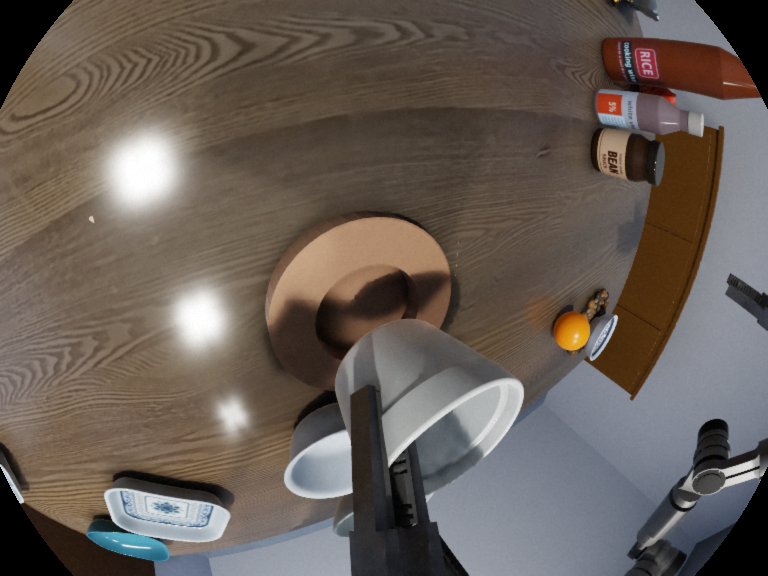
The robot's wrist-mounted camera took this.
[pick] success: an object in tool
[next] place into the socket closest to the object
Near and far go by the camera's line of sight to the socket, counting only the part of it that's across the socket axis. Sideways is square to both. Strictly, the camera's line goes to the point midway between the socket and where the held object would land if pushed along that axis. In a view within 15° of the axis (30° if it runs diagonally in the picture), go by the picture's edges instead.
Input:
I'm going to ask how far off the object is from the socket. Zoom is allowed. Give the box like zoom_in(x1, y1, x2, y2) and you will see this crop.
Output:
zoom_in(280, 220, 630, 570)
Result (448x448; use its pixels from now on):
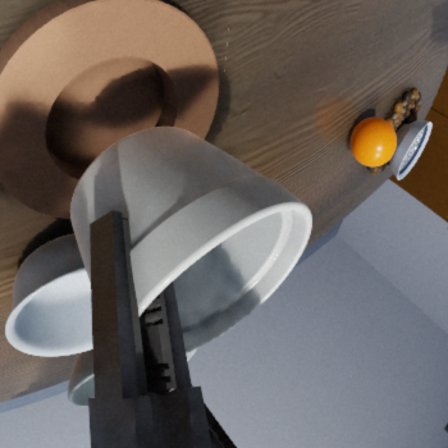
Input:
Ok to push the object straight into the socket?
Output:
Not yet. Shift the object 10.0 mm right and 6.3 mm to the near side. Then slide it straight in.
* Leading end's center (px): [141, 190]
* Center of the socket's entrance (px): [115, 124]
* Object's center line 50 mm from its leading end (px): [203, 267]
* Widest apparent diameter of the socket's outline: 144 px
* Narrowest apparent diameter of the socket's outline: 111 px
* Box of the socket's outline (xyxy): [45, 57, 177, 182]
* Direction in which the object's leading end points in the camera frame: [-0.46, -0.41, 0.79]
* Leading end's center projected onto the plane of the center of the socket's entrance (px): [106, 142]
